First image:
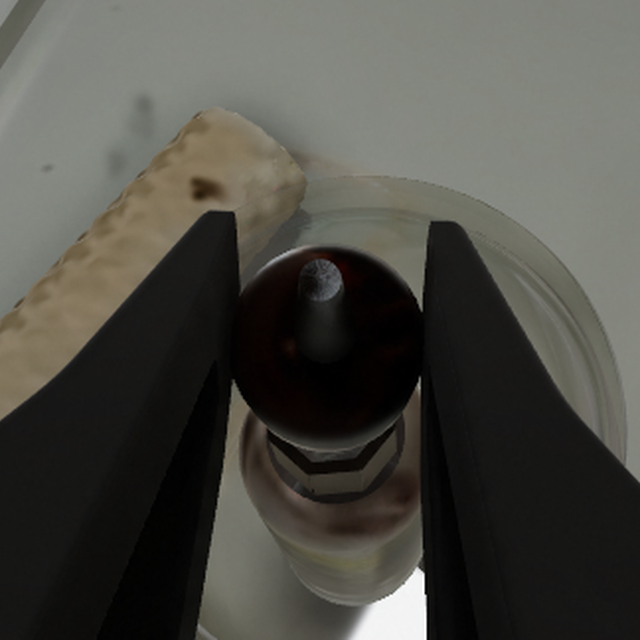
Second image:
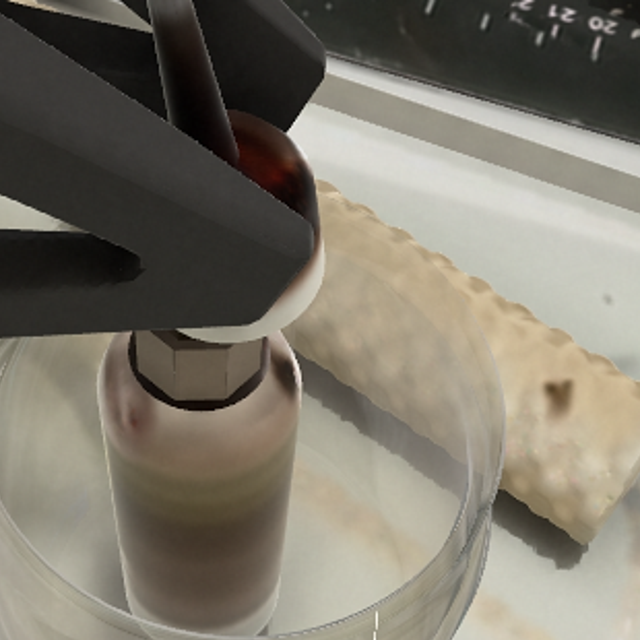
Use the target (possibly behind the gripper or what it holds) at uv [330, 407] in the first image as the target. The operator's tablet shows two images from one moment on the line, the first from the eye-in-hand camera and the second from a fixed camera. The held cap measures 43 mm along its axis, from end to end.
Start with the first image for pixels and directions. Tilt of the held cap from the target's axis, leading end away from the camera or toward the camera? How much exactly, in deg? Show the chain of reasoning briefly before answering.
Leading end at [329, 359]
30 mm back along its center line: [322, 309]
If it were straight, that would be at [307, 252]
The difference has a component of 57.2 px toward the camera
At about 10.42 px/mm, that's 57.2 / 10.42 = 5.5 mm
Its top leans asin(5.5 / 30) = 11° that way, so its leading end points away from the camera
Answer: Away, 11°

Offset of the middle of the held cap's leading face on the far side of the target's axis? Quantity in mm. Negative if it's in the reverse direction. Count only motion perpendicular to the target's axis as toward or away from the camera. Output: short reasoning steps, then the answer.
The first image: leading end at [329, 359], target at [330, 407]
The second image: leading end at [235, 272], target at [199, 297]
Let g be the gap along the axis, d the offset away from the first image's camera, and s the offset to the right in the first image
s ≈ 0.9 mm
In the first image it looks 5.1 mm out along the axis: 0.28 g + 0.96 d - 0.01 s = 5.1
In the second image it looks 2.9 mm out along the axis: 0.61 g + 0.15 d - 0.78 s = 2.9
Solving: g = 5.0 mm, d = 3.9 mm
Answer: 3.9

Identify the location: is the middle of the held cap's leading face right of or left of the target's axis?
Right

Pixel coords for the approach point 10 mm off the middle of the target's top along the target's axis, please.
[324, 380]

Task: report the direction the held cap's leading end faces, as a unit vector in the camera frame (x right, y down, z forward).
[0.00, 0.40, 0.92]

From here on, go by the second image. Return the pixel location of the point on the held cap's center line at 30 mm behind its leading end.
[188, 78]

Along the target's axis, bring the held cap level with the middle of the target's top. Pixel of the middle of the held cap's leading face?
[233, 299]

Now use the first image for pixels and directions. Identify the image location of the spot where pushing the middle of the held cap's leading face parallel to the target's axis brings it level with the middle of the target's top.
[331, 373]
